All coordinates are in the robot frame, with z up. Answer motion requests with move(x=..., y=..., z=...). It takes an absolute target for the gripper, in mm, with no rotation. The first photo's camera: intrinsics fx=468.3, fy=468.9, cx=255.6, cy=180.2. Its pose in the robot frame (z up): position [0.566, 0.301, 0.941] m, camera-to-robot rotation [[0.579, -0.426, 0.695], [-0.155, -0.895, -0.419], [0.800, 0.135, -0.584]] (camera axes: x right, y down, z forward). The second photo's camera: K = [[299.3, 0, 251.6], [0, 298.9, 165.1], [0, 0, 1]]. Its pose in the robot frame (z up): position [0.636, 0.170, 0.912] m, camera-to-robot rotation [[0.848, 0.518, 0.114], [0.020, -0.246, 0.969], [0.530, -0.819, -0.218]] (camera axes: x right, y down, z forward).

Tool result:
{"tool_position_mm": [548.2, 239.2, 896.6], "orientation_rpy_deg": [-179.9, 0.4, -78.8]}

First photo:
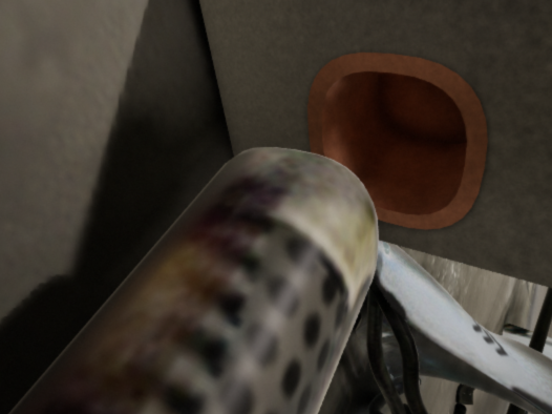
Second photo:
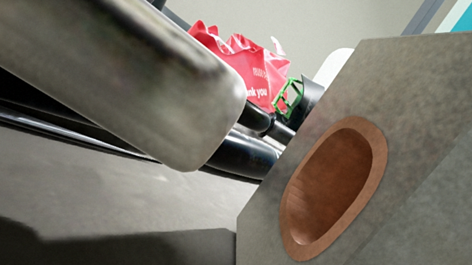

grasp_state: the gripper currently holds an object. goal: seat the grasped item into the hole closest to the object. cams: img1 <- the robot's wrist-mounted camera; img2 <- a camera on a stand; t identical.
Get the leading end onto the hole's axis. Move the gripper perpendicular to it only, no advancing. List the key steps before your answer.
Now at [548.2, 239.2, 896.6]
Move by [0.6, -4.6, 2.7]
x: 548.2 + 0.6 = 548.8
y: 239.2 - 4.6 = 234.6
z: 896.6 + 2.7 = 899.3
So: move(x=548.8, y=234.6, z=899.3)
